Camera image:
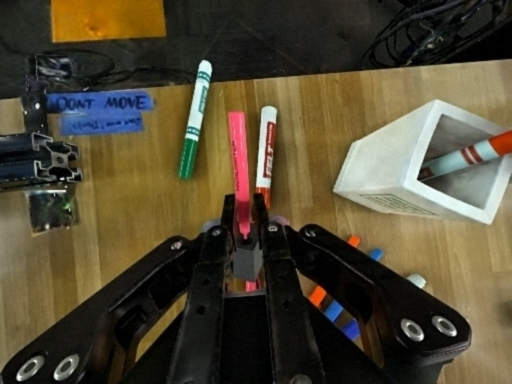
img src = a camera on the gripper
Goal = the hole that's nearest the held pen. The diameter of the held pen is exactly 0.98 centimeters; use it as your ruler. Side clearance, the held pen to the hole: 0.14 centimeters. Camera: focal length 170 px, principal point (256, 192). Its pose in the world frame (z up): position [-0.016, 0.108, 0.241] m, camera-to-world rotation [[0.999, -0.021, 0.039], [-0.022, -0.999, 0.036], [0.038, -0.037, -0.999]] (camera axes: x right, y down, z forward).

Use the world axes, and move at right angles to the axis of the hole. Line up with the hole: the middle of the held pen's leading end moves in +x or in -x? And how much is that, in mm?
-x, 0.3 mm

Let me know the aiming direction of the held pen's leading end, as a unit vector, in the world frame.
[0.02, -0.85, -0.52]

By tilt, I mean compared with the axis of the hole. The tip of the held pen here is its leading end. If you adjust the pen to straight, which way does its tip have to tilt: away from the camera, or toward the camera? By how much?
Toward the camera, 9 degrees

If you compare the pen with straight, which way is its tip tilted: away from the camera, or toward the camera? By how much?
Away from the camera, 9 degrees

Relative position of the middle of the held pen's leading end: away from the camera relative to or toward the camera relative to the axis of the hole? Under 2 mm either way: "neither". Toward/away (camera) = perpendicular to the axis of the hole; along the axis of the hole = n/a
neither

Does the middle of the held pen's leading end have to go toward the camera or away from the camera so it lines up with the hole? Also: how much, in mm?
0.0 mm
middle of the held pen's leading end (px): (245, 238)
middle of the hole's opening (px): (245, 240)
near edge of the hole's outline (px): (245, 245)
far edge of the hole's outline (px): (245, 236)
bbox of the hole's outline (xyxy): [238, 236, 252, 245]
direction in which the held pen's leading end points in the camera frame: [0.02, 0.87, 0.49]
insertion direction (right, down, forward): [0.03, 0.93, 0.35]
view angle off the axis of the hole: 54°
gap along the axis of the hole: 1.7 mm
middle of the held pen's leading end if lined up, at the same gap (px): (245, 238)
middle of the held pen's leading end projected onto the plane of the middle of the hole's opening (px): (245, 240)
